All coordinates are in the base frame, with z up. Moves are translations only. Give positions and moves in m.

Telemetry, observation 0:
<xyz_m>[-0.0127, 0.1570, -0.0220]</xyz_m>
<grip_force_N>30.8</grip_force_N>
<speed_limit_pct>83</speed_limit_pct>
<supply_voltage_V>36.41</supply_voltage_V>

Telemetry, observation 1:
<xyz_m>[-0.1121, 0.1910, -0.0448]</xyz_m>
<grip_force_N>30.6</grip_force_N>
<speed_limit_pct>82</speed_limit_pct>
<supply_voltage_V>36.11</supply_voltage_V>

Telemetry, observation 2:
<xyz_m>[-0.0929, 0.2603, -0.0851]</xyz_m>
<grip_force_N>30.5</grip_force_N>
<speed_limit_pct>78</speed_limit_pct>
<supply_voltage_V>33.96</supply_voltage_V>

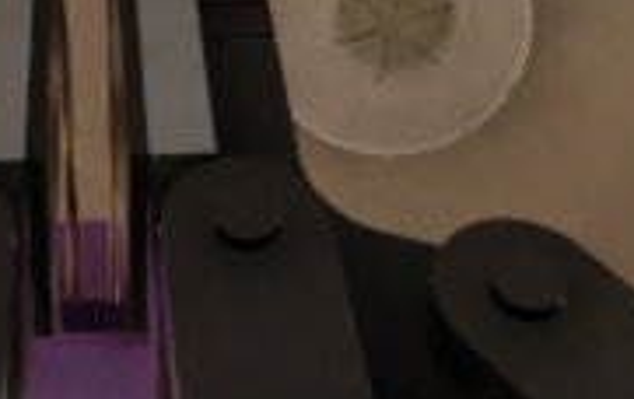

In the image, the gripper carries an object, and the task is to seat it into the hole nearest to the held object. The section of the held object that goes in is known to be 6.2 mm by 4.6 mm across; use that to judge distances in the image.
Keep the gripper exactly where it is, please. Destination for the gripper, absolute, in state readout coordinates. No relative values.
[-0.0929, 0.2603, -0.0851]
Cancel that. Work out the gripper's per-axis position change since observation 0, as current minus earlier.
[-0.0802, 0.1033, -0.0631]
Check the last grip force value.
30.5 N
